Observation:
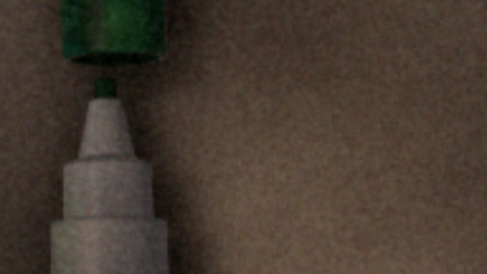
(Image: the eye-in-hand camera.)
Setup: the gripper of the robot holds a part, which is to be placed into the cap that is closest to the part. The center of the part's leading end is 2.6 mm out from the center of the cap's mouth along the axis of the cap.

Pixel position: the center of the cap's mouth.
(114, 59)

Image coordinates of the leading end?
(104, 78)

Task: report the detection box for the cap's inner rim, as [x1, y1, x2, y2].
[71, 53, 158, 65]

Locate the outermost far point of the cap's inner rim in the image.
(114, 65)

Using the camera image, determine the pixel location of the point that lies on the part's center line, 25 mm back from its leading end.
(109, 243)

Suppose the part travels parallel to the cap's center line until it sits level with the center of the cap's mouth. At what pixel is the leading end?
(104, 62)

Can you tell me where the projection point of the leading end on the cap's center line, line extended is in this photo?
(115, 76)

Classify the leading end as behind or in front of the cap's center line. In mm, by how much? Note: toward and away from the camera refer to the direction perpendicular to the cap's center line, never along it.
Hard to tell from this view: somewhere between 8.0 mm in front and 5.0 mm behind. I'd look again from closer, or from another side.

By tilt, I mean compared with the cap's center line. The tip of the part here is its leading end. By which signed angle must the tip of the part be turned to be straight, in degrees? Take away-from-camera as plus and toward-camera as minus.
-7°

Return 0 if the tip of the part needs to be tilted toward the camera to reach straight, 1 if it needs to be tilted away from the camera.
0

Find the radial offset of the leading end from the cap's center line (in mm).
3.3 mm
